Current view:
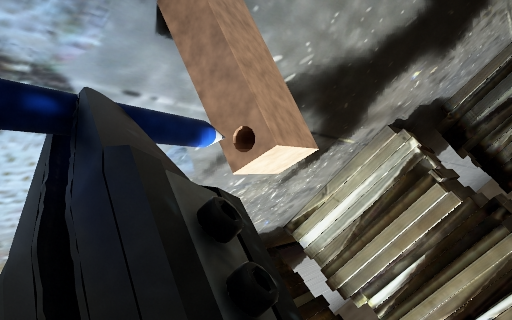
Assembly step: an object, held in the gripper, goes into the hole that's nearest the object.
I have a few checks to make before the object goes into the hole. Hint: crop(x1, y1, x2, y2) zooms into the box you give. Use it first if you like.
crop(140, 100, 270, 230)
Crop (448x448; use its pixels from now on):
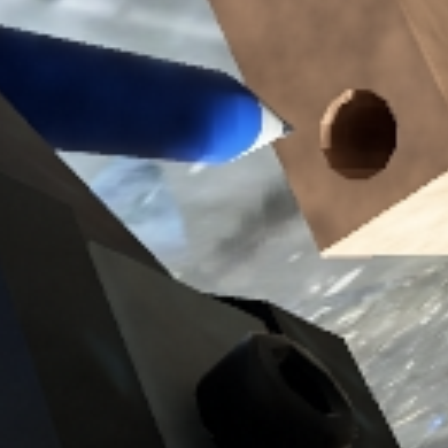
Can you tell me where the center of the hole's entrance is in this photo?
(358, 134)
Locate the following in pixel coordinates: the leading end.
(291, 129)
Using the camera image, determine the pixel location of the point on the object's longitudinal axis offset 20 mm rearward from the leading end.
(181, 113)
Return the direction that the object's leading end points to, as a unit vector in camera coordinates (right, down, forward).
[0.36, 0.02, 0.93]
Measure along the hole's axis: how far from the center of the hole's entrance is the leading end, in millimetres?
11 mm
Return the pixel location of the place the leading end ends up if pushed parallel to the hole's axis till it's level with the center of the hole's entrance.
(357, 135)
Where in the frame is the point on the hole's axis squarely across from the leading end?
(292, 128)
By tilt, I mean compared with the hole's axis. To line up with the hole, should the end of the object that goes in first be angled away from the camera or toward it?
toward
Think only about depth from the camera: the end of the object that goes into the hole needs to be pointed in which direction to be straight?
Toward the camera
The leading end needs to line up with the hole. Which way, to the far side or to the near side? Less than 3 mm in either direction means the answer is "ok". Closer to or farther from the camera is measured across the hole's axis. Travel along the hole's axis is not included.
ok
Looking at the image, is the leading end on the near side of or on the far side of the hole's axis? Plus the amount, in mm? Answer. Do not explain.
0 mm
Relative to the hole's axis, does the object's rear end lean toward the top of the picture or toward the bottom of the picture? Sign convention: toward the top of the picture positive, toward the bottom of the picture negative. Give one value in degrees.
1.2
